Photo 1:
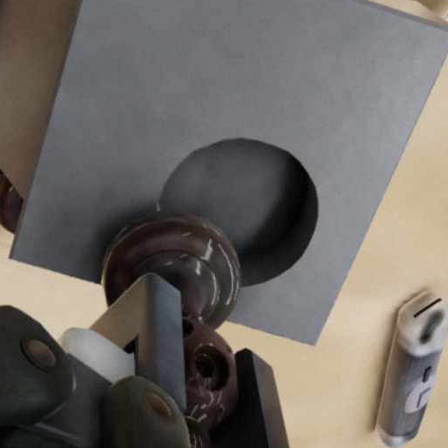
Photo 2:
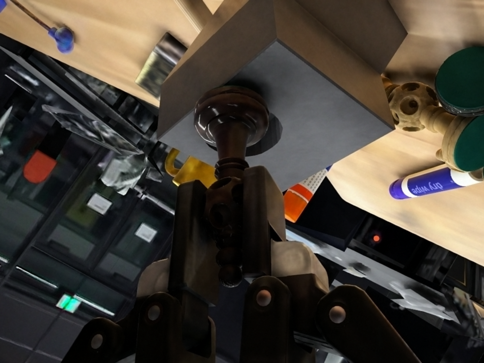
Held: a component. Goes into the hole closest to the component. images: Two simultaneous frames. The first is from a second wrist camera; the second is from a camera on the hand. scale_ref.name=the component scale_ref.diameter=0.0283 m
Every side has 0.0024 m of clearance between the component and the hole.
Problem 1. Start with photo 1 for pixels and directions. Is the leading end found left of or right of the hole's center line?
Left

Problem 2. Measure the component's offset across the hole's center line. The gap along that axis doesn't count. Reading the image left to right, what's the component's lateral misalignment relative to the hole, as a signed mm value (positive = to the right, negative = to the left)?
-14.8 mm

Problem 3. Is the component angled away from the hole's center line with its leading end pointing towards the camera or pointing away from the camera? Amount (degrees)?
1° towards

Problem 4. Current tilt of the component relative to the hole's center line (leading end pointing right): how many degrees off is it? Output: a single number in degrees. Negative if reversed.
0

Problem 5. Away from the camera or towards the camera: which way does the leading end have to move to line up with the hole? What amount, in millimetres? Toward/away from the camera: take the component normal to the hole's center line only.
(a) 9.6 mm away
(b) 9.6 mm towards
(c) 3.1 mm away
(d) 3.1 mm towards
b

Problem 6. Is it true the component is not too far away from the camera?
No
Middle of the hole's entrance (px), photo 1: [237, 215]
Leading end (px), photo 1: [170, 270]
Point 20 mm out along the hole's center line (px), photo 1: [244, 255]
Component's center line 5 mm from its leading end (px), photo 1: [170, 281]
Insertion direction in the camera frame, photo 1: [0.03, -0.44, 0.90]
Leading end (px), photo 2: [231, 110]
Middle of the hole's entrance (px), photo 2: [242, 133]
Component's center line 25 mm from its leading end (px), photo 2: [231, 164]
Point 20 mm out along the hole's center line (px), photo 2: [244, 172]
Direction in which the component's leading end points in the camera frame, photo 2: [-0.02, -0.83, 0.55]
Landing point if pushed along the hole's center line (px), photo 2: [231, 105]
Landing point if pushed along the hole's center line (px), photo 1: [170, 264]

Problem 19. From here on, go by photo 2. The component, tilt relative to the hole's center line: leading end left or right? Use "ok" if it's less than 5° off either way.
ok
